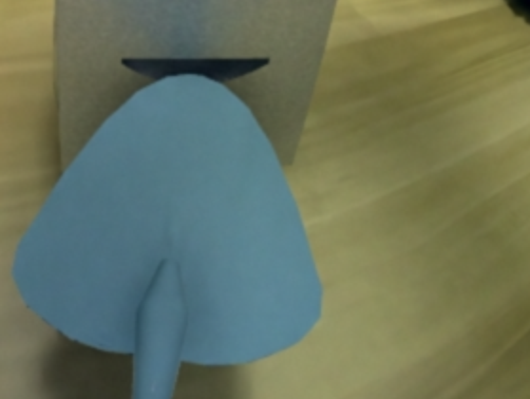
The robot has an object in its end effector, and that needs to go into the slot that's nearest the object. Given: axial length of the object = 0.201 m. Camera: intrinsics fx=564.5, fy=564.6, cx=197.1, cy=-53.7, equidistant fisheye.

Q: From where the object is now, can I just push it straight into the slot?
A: No. Tilt the object's rear end 16° right and 8° towards the camera, pivoting on its leading end. Then guide it straight in.
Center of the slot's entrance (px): (196, 72)
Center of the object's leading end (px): (195, 76)
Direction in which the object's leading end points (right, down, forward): [0.09, -0.57, 0.82]
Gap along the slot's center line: 2.0 mm
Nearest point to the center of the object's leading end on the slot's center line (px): (196, 76)
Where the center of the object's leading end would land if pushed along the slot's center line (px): (194, 72)
